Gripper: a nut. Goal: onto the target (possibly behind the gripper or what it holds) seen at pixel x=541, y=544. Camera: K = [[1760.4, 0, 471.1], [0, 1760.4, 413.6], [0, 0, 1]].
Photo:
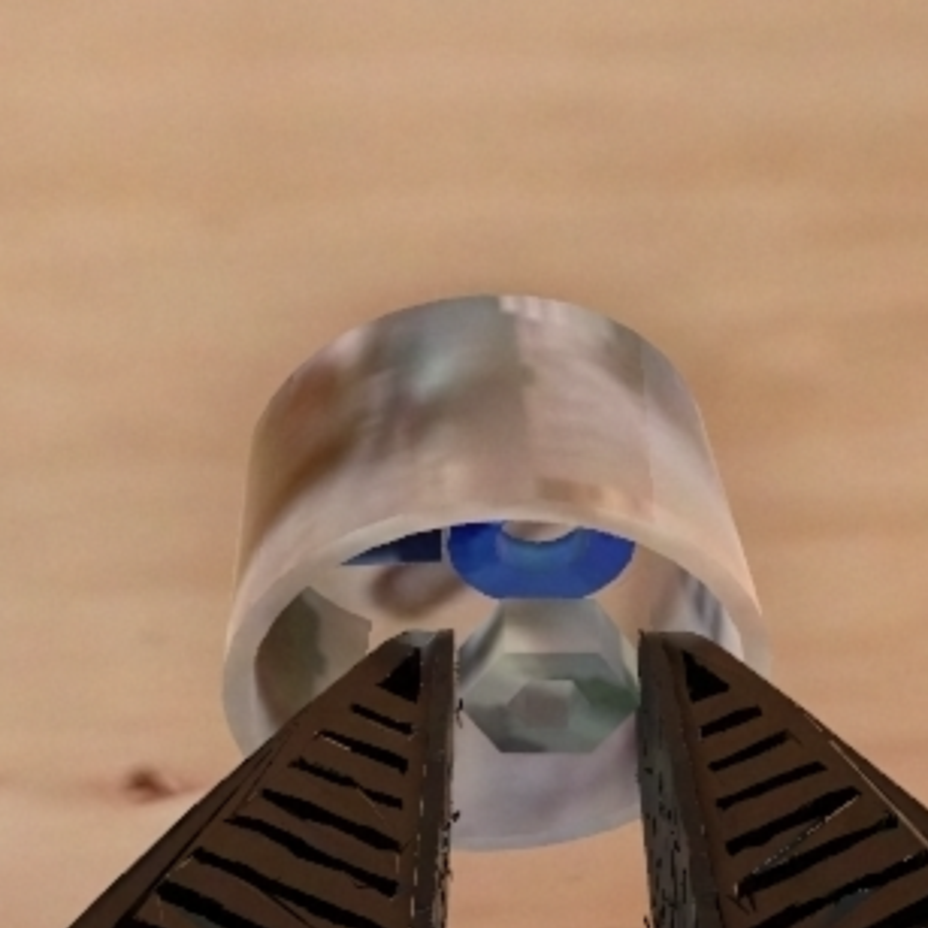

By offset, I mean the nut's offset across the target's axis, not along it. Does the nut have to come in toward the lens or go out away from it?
out
